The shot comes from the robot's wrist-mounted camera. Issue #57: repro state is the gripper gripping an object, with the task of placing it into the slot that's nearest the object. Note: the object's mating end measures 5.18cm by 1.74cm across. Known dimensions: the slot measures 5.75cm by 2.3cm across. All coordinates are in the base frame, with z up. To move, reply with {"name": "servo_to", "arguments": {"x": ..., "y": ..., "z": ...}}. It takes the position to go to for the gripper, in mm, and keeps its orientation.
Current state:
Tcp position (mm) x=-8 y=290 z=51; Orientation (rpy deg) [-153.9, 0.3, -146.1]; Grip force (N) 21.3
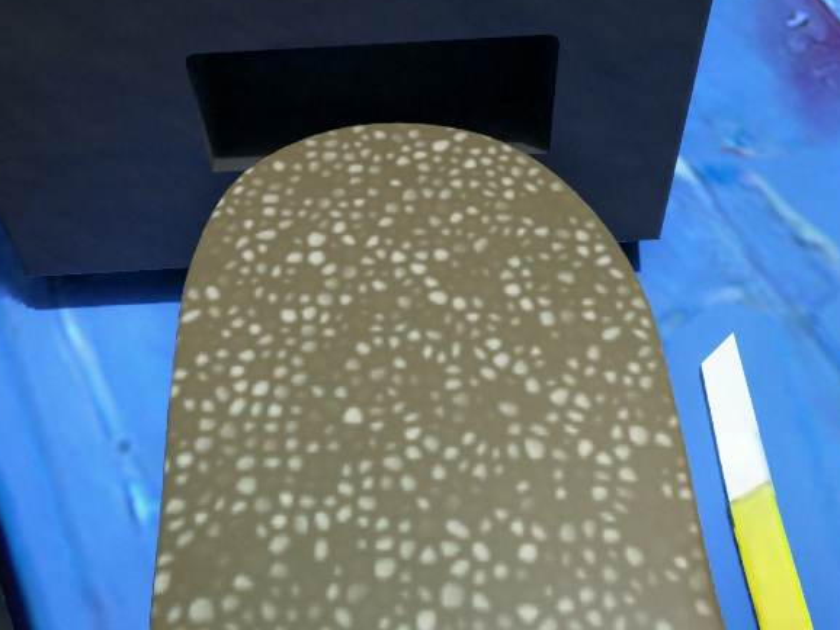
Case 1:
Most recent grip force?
21.3 N

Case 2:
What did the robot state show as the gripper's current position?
x=-8 y=290 z=51
